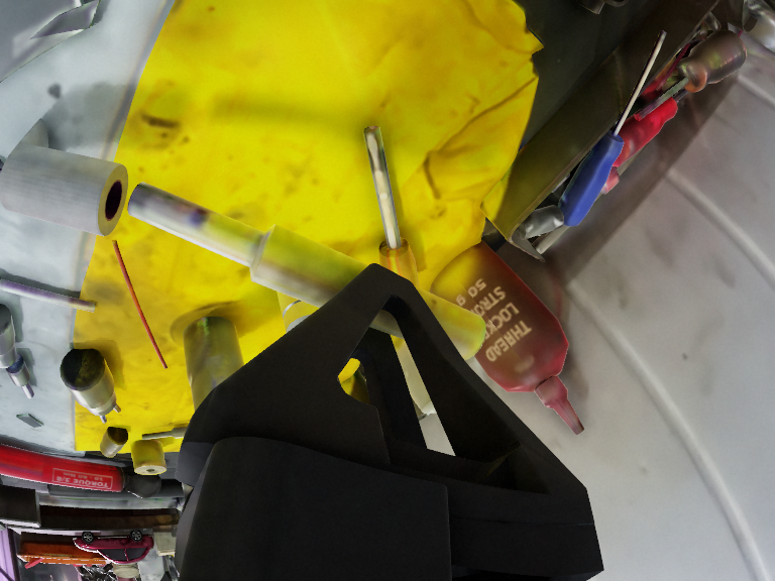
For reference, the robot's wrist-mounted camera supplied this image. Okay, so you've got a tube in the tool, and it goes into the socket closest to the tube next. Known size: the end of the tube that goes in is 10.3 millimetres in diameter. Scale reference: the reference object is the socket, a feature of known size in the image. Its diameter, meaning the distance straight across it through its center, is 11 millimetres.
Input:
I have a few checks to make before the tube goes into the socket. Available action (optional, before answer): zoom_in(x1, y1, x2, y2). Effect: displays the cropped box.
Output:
zoom_in(90, 110, 310, 330)
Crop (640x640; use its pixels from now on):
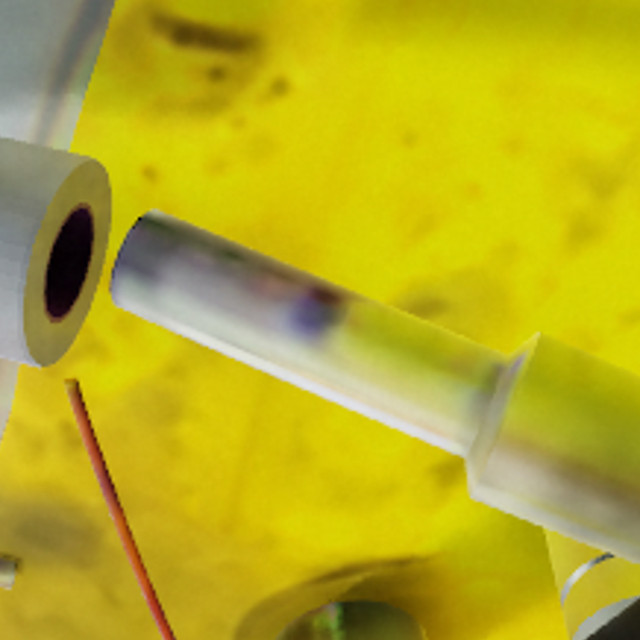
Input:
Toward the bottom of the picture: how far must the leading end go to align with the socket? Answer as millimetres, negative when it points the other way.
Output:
2.2
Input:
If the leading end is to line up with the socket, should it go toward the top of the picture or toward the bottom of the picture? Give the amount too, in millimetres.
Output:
down, 2.2 mm
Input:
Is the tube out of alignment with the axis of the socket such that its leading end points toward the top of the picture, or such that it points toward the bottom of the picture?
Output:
up
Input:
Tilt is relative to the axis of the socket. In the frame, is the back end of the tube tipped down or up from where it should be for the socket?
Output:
down
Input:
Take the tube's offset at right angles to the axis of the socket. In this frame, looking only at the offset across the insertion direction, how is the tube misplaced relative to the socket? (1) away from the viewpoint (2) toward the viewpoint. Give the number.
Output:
2
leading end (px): (131, 255)
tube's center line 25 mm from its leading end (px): (353, 350)
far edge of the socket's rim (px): (88, 267)
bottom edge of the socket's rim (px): (56, 319)
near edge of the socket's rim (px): (49, 259)
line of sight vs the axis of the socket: 68°
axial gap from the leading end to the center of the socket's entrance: 7.4 mm
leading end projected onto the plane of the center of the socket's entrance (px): (68, 239)
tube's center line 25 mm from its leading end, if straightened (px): (366, 314)
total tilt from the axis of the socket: 8°
